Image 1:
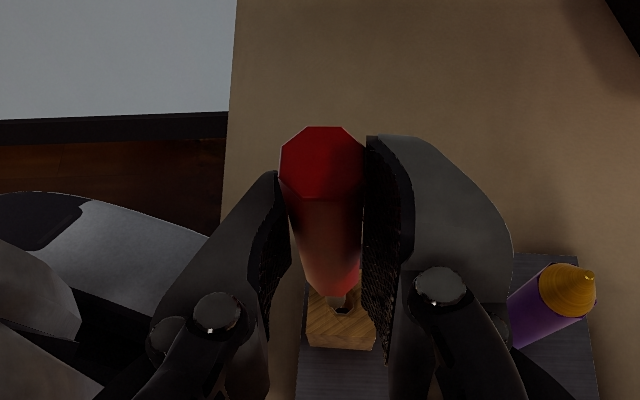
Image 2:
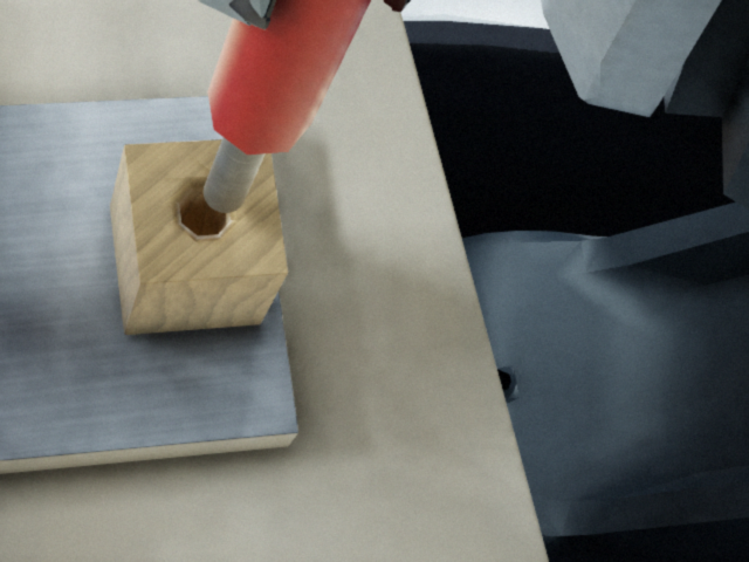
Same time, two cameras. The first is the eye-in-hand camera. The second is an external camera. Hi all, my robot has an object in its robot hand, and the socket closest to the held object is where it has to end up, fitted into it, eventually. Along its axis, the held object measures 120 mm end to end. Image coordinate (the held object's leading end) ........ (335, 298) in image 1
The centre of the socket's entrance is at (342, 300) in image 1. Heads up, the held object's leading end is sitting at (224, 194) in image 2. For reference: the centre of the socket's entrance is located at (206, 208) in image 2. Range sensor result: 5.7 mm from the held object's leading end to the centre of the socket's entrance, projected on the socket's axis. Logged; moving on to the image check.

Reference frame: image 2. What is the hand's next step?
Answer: Move the object 2 mm to the left and 2 mm nearer to the camera. Then push it straight in.
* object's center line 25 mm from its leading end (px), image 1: (334, 283)
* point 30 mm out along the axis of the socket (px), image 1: (342, 281)
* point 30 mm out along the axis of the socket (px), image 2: (227, 150)
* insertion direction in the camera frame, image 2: [-0.22, 0.32, 0.92]
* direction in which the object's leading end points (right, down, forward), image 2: [-0.23, 0.34, 0.91]
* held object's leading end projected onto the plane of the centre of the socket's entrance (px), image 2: (220, 204)
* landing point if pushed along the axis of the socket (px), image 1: (335, 302)
